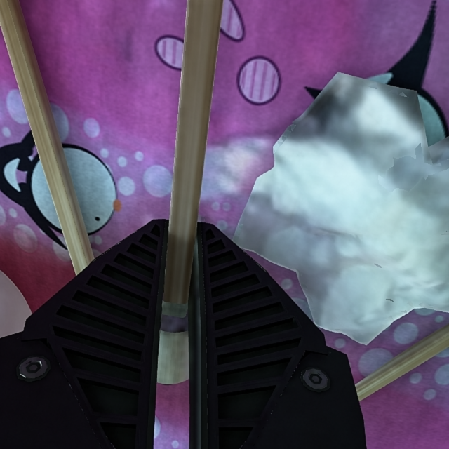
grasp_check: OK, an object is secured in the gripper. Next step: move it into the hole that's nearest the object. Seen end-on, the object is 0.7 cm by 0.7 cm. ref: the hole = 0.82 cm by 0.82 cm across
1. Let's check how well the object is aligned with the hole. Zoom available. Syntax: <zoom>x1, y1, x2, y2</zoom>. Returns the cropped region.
<zoom>130, 220, 260, 350</zoom>
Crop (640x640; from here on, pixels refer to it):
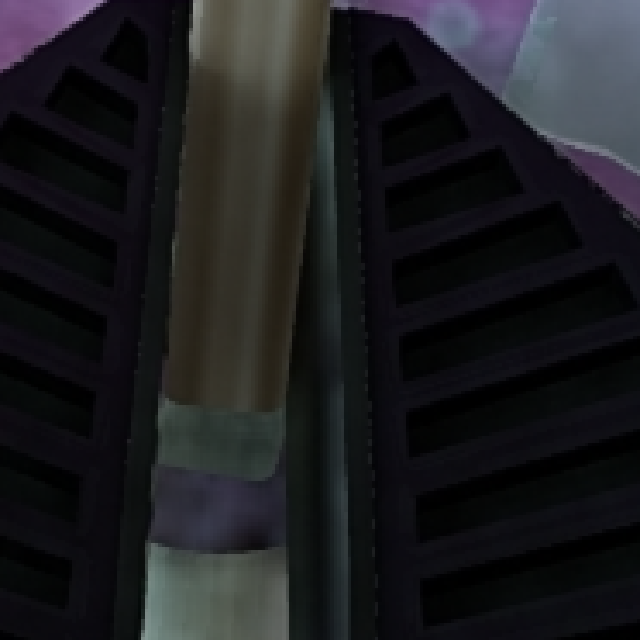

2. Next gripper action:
Turn the object 6° clockwise, as seen from its rear end. Then guide it straight in.

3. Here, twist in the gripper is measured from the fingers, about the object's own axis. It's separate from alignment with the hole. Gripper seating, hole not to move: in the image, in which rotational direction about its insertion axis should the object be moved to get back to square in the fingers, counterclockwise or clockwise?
Counterclockwise

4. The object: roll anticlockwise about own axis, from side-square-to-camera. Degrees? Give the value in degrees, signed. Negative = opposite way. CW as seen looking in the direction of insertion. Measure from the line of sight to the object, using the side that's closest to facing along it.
-2
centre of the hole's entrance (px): (215, 421)
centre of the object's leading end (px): (224, 392)
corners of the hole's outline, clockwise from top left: (162, 362), (296, 386), (272, 484), (131, 459)
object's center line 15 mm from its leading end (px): (245, 192)
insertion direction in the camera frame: [-0.13, 0.82, 0.56]
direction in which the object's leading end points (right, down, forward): [-0.13, 0.81, 0.57]
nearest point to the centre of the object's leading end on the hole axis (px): (218, 392)
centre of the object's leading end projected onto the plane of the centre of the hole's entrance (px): (221, 421)
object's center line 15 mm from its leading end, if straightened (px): (246, 191)
